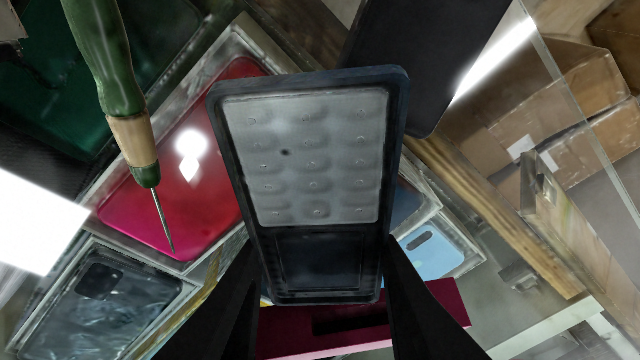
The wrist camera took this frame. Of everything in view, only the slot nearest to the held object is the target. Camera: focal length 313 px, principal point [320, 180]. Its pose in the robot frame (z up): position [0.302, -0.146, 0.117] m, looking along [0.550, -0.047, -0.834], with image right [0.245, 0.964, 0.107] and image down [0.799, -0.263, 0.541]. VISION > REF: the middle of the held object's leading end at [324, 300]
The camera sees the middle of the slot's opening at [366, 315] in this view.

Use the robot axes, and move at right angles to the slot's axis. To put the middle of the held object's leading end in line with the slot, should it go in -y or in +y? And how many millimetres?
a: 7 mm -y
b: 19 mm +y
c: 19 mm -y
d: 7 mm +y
b
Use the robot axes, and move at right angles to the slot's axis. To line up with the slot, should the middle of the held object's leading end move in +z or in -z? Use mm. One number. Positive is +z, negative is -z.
7
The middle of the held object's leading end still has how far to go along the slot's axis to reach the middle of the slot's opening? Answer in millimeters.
Hard to tell when looking along the axis: probably 0 to 13 mm. A side view would help.
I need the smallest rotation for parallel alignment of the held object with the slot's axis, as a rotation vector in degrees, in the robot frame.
[2, 13, 0]
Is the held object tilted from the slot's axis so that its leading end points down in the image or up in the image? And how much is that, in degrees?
down, 13.2°
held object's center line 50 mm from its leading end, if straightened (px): [320, 266]
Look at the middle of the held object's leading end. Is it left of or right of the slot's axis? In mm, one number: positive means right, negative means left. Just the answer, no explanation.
-21
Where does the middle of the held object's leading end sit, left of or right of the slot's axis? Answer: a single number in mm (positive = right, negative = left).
-21
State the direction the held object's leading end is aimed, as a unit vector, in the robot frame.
[0.97, -0.16, -0.17]
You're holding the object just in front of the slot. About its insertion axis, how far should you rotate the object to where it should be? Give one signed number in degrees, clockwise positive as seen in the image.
-7.7°
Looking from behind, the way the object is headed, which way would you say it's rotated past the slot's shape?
Clockwise.
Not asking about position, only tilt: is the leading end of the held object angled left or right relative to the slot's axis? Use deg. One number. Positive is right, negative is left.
1.3
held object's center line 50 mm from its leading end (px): [317, 237]
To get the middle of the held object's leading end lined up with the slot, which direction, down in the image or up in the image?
down
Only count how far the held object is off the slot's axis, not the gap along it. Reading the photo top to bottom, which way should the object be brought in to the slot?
Toward the bottom
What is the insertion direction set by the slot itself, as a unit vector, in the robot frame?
[0.91, -0.15, -0.39]
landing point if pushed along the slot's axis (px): [325, 305]
